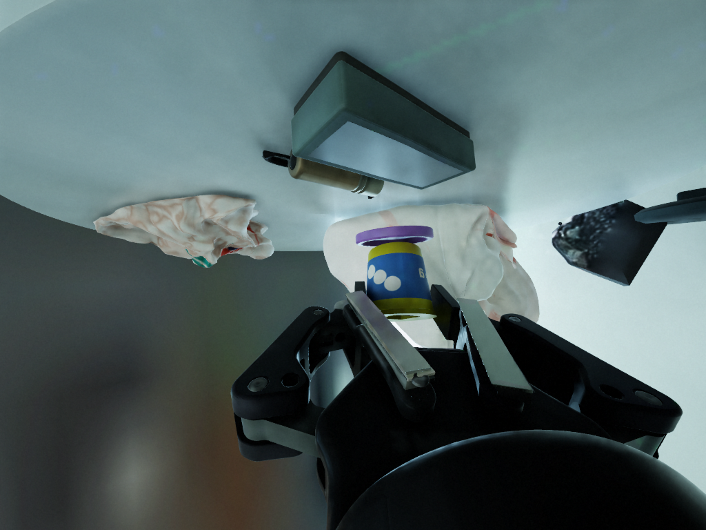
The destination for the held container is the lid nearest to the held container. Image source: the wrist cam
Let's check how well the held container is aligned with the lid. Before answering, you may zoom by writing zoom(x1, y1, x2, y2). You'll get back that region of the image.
zoom(350, 210, 480, 340)
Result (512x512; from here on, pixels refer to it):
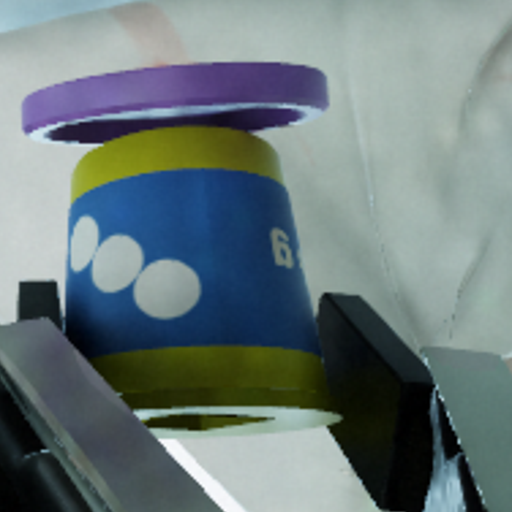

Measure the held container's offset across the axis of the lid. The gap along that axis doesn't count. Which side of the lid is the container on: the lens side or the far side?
the far side

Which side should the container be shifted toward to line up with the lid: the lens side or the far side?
the lens side

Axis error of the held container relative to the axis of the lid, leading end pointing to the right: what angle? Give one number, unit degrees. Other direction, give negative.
-1

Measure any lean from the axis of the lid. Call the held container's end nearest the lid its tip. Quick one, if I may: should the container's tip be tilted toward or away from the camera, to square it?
Toward

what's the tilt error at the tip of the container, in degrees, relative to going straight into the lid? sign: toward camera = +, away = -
-18°

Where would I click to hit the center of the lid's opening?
(171, 126)

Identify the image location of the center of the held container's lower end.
(173, 167)

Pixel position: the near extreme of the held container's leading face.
(170, 124)

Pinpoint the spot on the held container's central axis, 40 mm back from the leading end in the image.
(189, 383)

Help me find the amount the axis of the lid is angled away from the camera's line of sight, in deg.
83°

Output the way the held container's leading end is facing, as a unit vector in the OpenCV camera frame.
[-0.01, -0.94, 0.33]

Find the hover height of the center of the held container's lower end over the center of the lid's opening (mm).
6 mm

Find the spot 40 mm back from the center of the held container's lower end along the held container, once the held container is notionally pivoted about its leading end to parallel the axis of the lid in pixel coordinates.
(186, 382)

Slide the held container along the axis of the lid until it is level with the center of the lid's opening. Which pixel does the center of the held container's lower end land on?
(171, 134)
